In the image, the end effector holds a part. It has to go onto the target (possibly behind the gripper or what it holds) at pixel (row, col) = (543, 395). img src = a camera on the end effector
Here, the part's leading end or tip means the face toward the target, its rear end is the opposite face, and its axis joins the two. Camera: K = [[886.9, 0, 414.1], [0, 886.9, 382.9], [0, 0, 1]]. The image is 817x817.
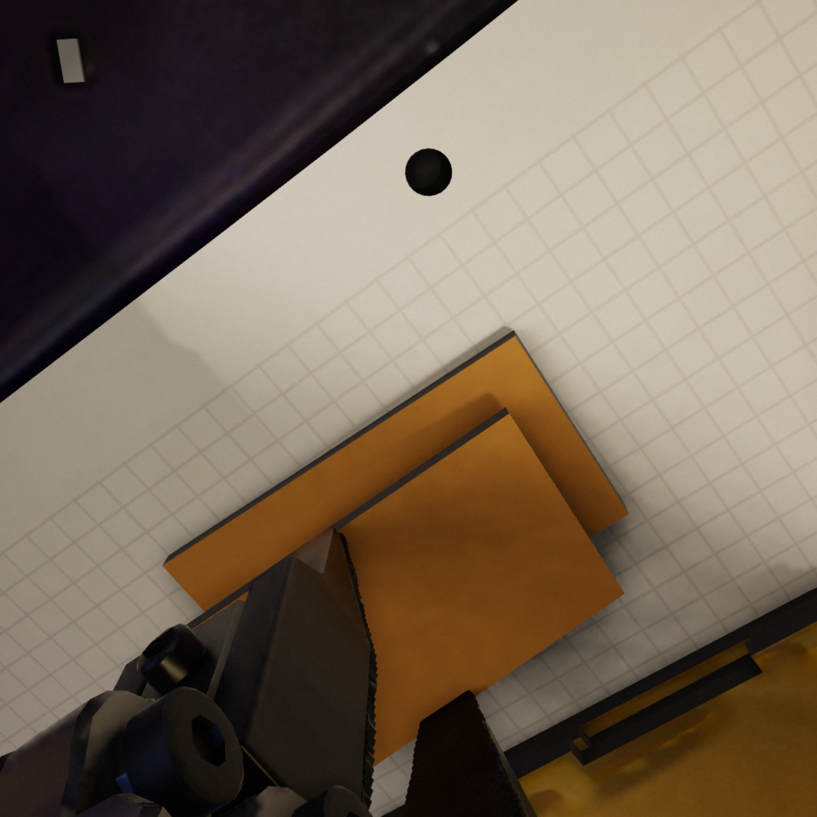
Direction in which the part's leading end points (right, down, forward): [-0.06, -0.25, 0.97]
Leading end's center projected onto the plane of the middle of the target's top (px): (387, 596)
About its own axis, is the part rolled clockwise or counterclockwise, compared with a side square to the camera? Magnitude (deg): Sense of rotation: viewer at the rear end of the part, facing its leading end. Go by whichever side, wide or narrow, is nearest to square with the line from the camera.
32° counterclockwise
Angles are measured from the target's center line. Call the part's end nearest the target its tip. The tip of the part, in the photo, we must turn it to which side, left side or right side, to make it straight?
right
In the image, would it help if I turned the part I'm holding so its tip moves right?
Yes
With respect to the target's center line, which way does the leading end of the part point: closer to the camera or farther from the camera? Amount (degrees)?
6° farther
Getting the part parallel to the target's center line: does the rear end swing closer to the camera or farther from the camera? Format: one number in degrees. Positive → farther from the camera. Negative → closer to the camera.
6
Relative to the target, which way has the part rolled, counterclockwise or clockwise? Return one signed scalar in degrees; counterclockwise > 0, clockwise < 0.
-1
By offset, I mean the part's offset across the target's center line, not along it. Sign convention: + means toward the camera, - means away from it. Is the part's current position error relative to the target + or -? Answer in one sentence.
The error is -.
